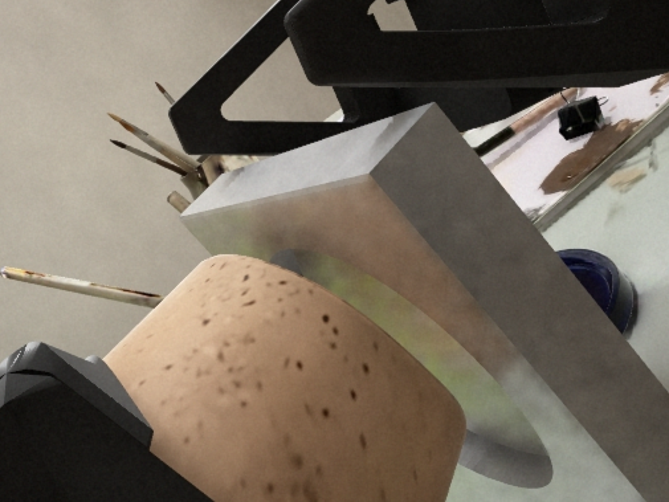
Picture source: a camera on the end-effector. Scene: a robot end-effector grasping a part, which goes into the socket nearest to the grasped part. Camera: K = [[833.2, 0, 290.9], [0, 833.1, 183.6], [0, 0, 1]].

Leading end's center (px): (327, 345)
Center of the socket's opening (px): (396, 369)
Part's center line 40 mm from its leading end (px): (239, 487)
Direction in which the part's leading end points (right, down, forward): [0.53, -0.74, 0.41]
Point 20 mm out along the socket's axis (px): (347, 431)
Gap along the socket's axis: 7 mm
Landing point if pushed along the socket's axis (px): (345, 325)
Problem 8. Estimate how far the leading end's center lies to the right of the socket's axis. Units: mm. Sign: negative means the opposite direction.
-17
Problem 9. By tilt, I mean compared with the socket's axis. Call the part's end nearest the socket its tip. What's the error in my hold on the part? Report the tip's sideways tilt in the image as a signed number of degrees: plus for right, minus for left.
-8°
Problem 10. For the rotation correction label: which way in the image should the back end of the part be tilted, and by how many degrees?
Left, 8°
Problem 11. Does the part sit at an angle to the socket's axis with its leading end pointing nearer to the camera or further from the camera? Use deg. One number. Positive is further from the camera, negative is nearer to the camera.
1
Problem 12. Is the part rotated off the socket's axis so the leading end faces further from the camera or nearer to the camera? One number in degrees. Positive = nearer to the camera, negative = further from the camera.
-1
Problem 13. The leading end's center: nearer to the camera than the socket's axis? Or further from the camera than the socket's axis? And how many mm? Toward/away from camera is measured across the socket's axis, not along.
0 mm
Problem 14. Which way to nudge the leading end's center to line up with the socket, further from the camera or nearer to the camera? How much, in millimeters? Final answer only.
0 mm
